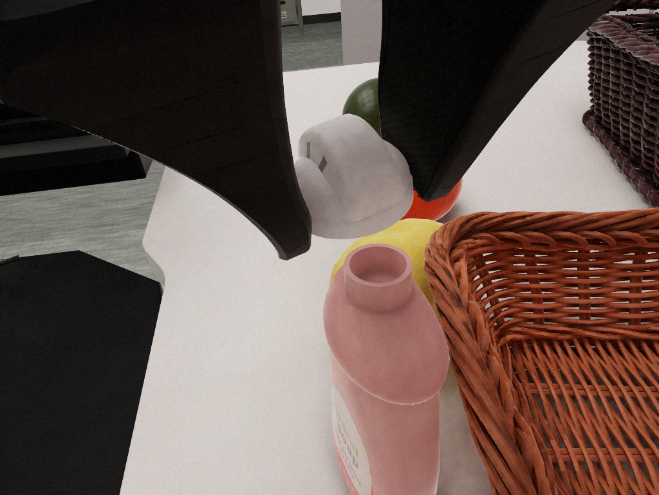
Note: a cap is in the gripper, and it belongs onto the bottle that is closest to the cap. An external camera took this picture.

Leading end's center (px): (351, 201)
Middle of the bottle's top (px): (377, 263)
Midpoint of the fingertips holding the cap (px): (347, 190)
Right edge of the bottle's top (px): (412, 263)
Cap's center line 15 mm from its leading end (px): (342, 143)
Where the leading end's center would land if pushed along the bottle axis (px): (354, 283)

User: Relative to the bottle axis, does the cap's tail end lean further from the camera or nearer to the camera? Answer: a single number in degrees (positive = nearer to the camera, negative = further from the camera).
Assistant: 4.2

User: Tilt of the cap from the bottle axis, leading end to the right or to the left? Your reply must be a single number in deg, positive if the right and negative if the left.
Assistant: 5.3

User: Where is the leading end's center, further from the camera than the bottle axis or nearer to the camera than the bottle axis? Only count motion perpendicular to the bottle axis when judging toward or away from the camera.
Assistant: Nearer

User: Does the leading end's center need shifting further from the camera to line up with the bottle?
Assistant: Yes
